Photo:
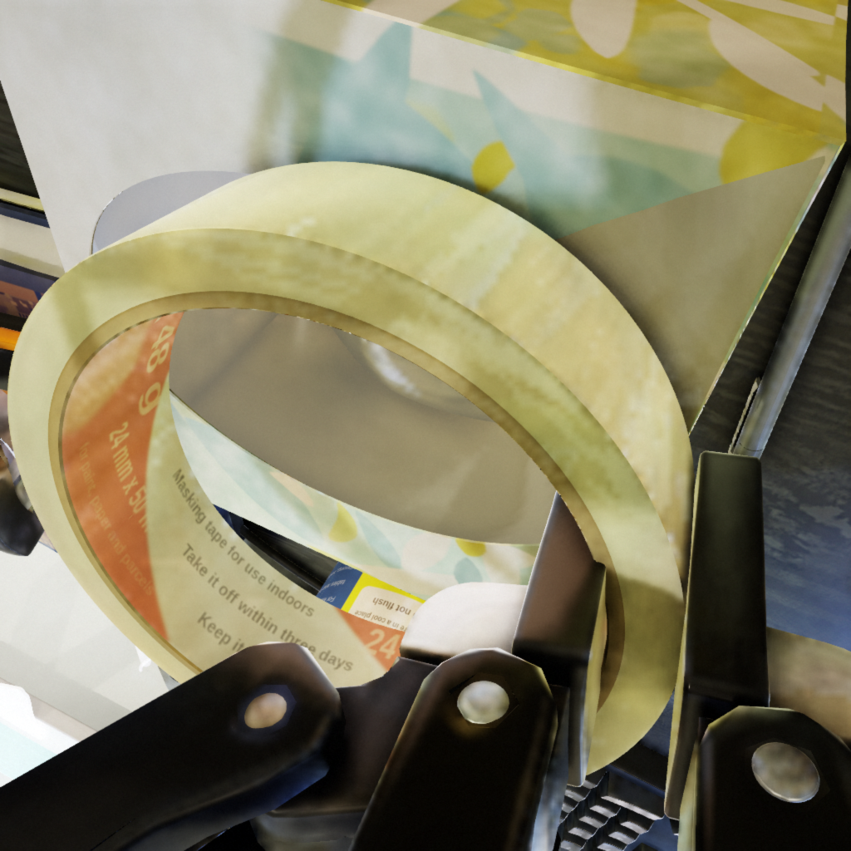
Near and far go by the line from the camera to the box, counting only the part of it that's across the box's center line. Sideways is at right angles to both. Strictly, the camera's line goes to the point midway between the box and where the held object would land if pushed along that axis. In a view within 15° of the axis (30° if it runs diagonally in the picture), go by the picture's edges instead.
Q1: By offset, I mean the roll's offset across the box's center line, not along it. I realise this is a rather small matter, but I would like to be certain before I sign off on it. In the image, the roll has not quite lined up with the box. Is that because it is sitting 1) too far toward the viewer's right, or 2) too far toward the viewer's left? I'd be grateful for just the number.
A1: 1

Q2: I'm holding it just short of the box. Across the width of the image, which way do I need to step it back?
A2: To the left.

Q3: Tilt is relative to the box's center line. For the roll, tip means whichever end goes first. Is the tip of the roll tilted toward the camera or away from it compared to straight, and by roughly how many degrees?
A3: Away from the camera, 10°

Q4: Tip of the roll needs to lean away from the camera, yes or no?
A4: No

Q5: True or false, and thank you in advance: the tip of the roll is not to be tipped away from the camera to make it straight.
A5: True
